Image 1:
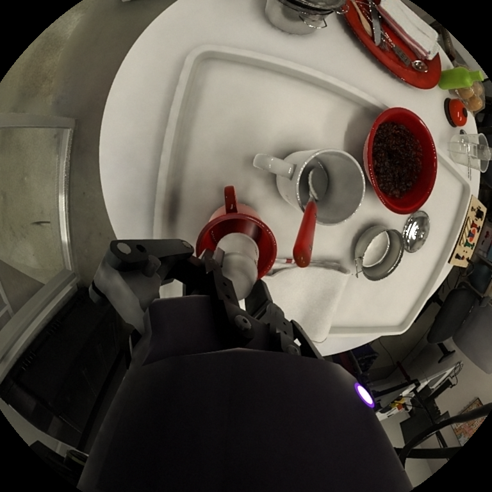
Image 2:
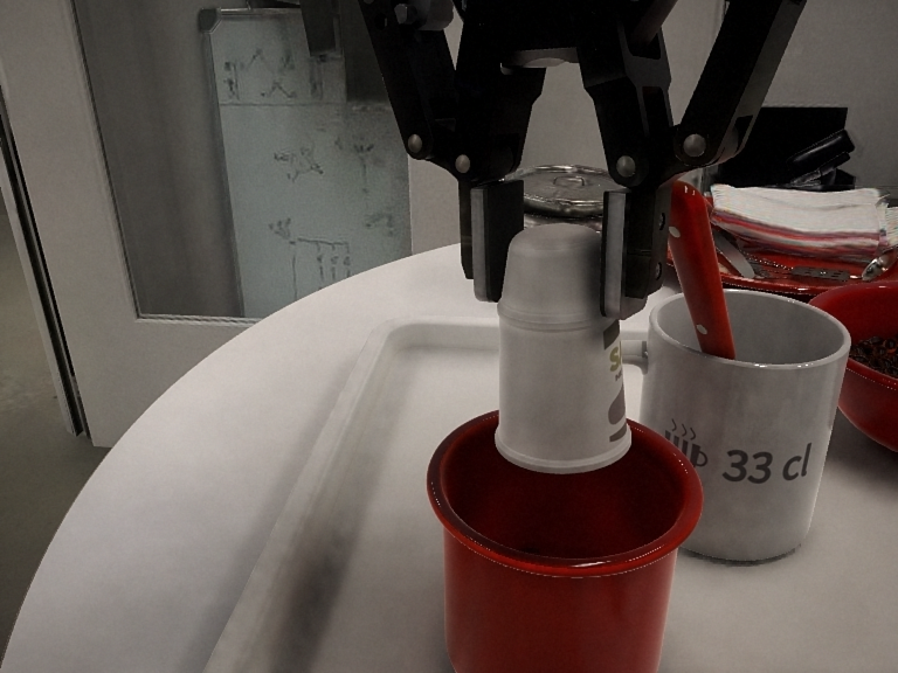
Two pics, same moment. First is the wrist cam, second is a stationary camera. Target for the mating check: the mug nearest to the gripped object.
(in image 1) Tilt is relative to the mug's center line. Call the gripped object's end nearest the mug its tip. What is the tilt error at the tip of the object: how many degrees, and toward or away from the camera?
5° away from the camera
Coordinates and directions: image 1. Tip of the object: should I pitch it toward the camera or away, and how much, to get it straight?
Toward, 5°
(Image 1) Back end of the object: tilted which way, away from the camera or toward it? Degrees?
Toward the camera, 5°
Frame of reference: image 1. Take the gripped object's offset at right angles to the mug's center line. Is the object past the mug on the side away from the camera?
No
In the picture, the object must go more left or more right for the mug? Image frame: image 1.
More left
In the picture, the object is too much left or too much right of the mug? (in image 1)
Too much right
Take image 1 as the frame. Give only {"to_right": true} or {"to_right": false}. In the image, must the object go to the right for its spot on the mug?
{"to_right": false}
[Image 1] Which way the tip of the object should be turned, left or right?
It should be turned to the left.
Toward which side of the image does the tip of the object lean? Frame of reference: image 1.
Right
